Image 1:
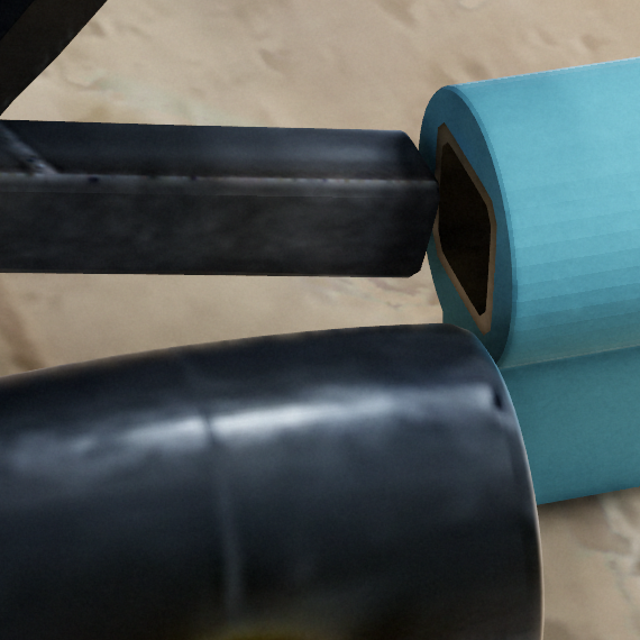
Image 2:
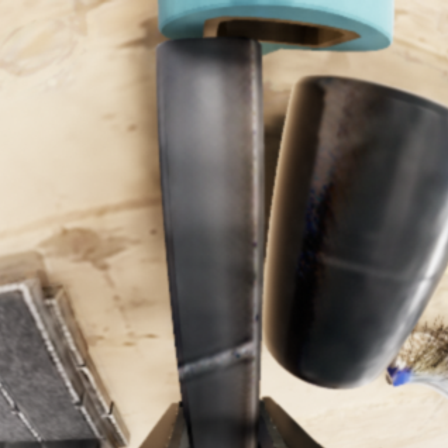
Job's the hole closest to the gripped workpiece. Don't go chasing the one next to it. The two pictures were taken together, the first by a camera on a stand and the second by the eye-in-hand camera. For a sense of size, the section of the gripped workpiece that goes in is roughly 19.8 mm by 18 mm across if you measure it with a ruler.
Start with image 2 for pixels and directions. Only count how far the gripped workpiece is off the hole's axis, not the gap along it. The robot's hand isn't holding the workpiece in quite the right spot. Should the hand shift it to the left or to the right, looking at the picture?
It should shift it to the right.
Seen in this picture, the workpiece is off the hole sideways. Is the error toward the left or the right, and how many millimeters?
Toward the left, 13 mm
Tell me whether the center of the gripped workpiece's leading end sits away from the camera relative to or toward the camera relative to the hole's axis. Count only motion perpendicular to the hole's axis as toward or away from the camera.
away
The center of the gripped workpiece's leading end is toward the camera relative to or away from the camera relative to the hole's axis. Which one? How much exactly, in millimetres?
2 mm away
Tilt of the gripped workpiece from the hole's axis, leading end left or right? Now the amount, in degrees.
2° left
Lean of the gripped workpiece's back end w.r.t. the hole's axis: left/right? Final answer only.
right
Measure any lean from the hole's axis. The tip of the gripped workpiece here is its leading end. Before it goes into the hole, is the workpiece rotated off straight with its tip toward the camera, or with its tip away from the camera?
It's rotated with its tip away from the camera.
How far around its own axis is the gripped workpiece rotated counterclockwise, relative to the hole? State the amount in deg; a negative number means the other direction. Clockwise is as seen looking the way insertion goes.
1
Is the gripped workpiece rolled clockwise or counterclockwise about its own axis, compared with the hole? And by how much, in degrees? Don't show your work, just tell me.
1° counterclockwise
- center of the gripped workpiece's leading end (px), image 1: x=413, y=204
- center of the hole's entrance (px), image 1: x=463, y=229
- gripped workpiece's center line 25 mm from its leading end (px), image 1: x=265, y=201
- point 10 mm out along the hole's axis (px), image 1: x=402, y=238
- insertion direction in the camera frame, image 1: [0.94, -0.16, 0.29]
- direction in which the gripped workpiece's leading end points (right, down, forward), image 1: [0.91, 0.00, 0.40]
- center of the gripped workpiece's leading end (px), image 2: x=208, y=49
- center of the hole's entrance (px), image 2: x=275, y=33
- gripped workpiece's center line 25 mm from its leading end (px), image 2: x=211, y=161
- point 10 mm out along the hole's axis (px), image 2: x=275, y=77
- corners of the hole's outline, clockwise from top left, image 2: x=220, y=19, x=352, y=34, x=314, y=46, x=213, y=39
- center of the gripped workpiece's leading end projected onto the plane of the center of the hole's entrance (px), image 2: x=208, y=33
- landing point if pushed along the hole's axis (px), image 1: x=435, y=200
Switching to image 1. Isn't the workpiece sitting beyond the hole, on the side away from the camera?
Yes
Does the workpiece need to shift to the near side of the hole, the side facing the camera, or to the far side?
near
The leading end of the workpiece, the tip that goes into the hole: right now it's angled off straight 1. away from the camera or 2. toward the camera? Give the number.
1
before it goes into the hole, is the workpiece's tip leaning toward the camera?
no
